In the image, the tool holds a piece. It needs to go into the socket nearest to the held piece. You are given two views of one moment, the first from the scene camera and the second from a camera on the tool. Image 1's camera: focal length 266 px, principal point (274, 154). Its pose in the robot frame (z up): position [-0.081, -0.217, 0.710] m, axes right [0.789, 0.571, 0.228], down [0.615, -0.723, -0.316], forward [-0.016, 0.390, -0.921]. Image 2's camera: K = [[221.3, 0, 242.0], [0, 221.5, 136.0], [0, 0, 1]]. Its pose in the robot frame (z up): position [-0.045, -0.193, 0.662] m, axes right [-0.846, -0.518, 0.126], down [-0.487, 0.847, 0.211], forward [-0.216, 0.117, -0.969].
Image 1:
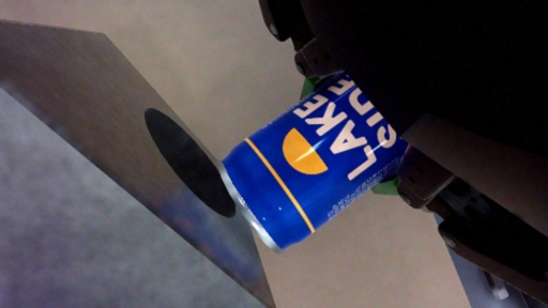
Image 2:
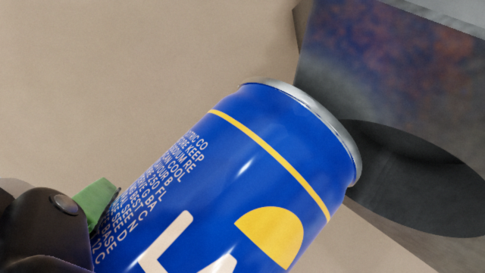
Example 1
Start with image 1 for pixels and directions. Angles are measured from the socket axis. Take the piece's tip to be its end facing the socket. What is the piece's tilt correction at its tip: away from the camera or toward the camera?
The tip needs 6° away from the camera.
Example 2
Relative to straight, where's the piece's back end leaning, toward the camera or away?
It's leaning away from the camera.
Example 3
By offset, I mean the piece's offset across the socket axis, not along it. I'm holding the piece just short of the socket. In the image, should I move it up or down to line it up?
up
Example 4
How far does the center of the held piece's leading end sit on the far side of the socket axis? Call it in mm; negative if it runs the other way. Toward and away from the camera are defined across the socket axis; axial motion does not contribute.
+12.0
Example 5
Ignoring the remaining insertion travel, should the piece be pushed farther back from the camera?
No.
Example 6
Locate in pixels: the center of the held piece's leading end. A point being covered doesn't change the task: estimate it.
(244, 209)
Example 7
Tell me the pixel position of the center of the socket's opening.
(195, 162)
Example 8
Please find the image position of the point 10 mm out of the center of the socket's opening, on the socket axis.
(214, 148)
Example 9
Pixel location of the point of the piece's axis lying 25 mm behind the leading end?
(288, 177)
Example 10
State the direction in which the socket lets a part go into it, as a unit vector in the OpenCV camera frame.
[-0.80, 0.60, 0.00]
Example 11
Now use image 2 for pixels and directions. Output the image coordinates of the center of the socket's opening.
(378, 180)
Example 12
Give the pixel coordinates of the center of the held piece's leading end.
(295, 129)
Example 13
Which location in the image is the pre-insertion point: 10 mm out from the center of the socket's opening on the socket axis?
(364, 203)
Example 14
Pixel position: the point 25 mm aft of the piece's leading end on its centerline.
(250, 180)
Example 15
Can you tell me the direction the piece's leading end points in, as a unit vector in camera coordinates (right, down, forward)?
[0.68, -0.71, 0.21]
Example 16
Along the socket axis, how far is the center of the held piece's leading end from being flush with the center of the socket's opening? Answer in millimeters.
2.3 mm
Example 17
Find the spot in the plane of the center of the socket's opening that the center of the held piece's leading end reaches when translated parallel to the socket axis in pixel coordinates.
(299, 125)
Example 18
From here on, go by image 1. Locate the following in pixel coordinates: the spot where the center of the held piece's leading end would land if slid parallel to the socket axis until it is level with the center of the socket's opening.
(240, 212)
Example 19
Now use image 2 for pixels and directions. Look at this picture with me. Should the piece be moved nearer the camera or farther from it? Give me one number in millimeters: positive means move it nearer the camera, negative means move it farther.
-3.6 mm
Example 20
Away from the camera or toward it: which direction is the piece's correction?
Away from the camera.
